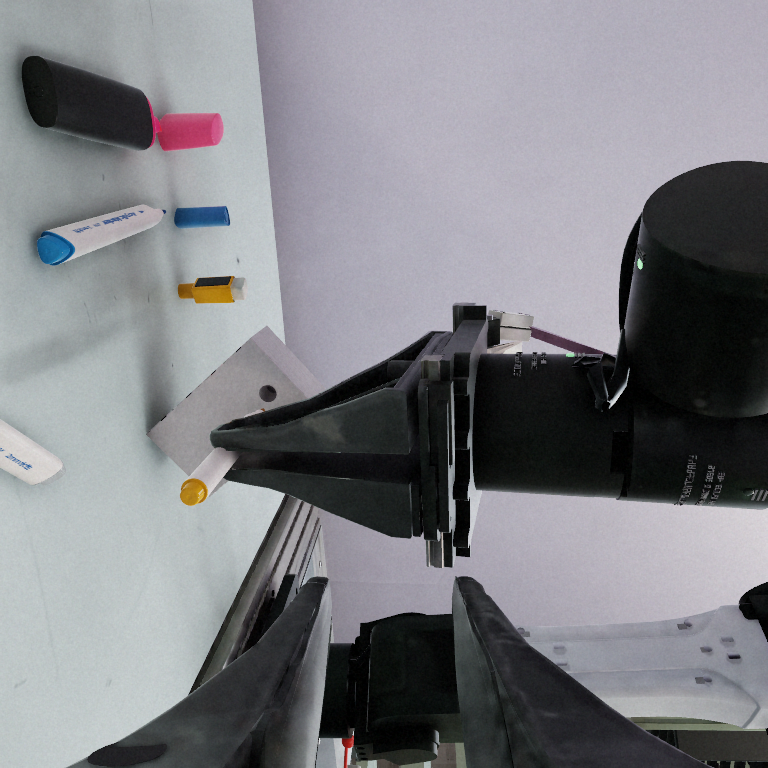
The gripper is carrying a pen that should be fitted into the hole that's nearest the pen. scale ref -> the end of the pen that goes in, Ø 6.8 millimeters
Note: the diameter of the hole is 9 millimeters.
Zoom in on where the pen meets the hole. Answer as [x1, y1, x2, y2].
[220, 350, 320, 450]
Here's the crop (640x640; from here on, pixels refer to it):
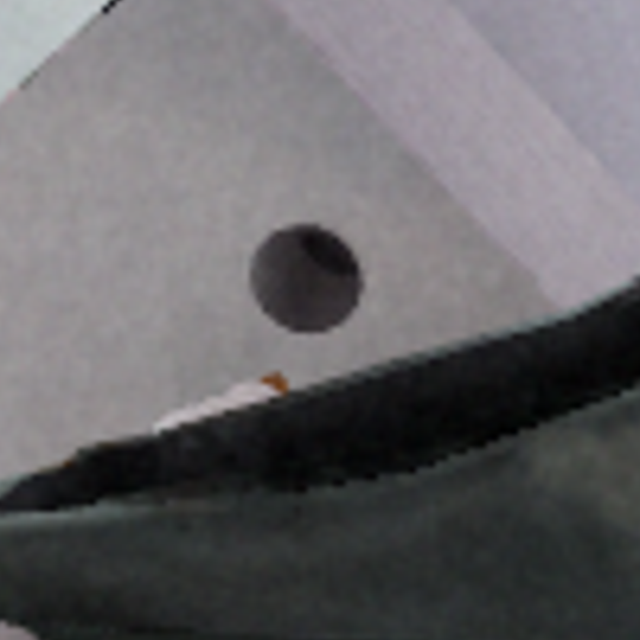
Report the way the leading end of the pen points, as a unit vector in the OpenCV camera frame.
[0.08, -0.28, 0.96]
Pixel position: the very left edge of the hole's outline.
(249, 278)
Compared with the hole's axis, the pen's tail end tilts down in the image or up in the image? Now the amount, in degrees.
Unclear from this view: probably between 22.0° up and 22.0° down. I'd look again from closer, or from another side.
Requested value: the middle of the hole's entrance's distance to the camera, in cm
30.2 cm
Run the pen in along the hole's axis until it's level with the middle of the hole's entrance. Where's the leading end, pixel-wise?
(341, 303)
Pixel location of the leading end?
(276, 385)
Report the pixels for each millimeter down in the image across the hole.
12.2
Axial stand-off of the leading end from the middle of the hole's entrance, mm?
20 mm
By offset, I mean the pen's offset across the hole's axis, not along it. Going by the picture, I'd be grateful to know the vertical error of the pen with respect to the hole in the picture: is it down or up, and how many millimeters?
Down, 2 mm
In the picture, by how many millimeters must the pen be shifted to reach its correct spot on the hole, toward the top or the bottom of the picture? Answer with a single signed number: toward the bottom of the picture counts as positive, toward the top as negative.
-2 mm
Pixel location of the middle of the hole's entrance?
(306, 279)
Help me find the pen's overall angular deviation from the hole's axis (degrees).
1.1
